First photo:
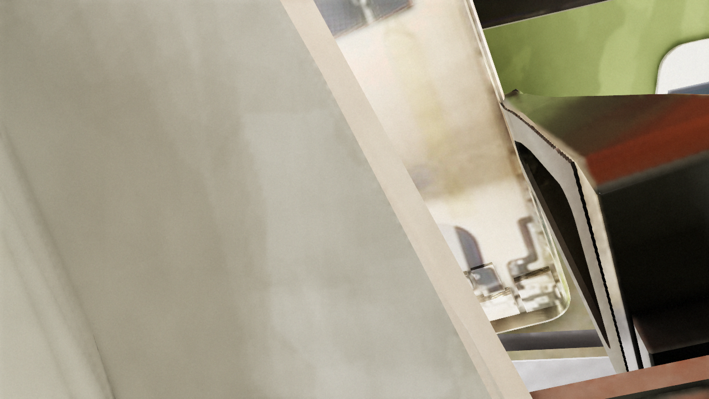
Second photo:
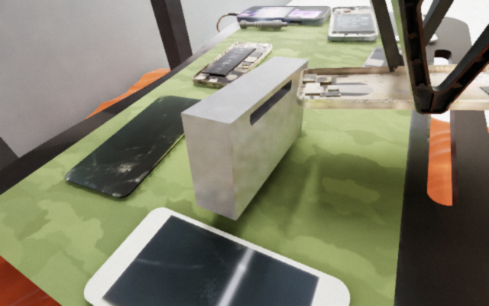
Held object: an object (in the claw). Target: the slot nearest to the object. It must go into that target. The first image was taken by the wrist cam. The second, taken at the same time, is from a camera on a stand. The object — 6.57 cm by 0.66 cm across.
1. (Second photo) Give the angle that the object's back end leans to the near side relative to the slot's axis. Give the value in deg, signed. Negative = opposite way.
-13
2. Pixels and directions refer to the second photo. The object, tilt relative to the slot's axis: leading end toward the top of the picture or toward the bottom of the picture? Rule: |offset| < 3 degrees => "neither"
Down
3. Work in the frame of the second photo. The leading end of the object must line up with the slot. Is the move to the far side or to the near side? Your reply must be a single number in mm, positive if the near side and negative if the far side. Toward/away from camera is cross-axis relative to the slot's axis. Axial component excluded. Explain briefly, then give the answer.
The second photo: leading end at (298,86), slot at (273,100)
The first photo: leading end at (476,332), slot at (560,339)
Let g be the gap along the axis, d the offset away from the second photo's camera, and s the offset downward in the second photo
s ≈ -11.4 mm
In the second photo it looks 15.2 mm out along the axis: 0.94 g + 0.35 d + 0.01 s = 15.2
In the first photo it looks -26.4 mm across the axis (right is positive): -0.99 d + 0.11 s = -26.4
Solving: g = 6.8 mm, d = 25.4 mm
=> 25.4
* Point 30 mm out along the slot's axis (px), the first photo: (563,272)
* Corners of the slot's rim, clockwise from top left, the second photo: (249,115), (292,78), (291,89), (250,127)
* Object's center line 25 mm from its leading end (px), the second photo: (335,85)
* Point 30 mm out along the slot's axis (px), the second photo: (320,108)
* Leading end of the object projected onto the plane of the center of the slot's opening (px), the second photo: (289,84)
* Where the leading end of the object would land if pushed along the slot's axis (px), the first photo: (477,346)
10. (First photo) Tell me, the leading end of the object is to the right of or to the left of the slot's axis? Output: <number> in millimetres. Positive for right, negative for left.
-27.2
